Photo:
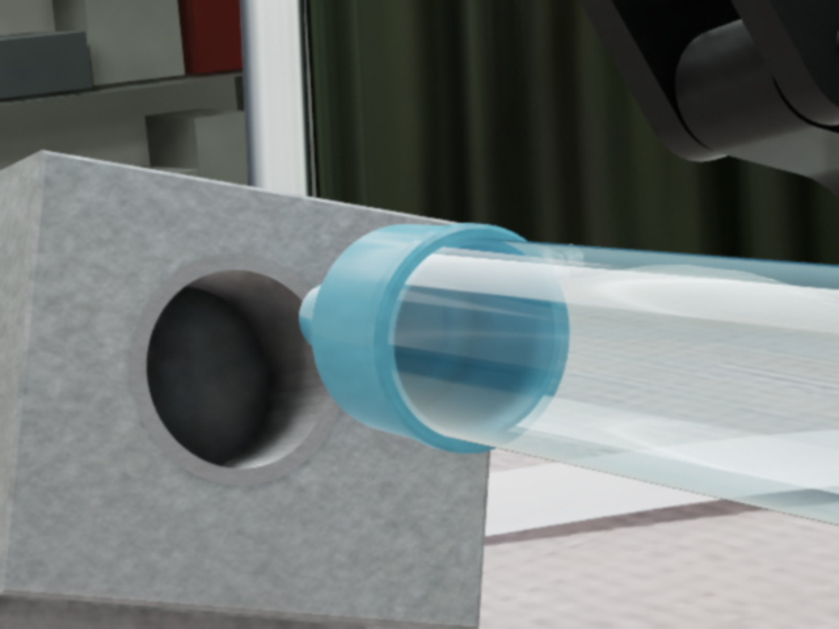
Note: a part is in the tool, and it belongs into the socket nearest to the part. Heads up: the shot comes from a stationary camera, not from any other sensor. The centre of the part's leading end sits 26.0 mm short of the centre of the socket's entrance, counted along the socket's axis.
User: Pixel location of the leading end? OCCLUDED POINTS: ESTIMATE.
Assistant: (326,316)

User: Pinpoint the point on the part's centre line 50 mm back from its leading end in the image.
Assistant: (484,340)

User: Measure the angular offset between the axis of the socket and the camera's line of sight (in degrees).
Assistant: 24 degrees

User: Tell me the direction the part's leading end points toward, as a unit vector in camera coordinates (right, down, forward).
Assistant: [-0.51, -0.07, 0.86]

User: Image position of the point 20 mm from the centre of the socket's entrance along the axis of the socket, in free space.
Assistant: (287,359)

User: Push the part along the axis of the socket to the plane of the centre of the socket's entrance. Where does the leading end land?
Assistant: (263,331)

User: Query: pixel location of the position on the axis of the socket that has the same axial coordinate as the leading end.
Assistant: (302,356)

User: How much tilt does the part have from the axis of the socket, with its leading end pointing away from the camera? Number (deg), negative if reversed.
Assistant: 0

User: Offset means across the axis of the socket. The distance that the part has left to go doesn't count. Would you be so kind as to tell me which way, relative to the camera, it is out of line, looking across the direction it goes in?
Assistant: Away from the camera

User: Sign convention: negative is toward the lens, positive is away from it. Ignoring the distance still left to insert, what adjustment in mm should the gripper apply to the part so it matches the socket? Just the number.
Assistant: -5.9

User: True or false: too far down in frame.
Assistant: False

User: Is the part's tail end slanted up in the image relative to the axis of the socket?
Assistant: no
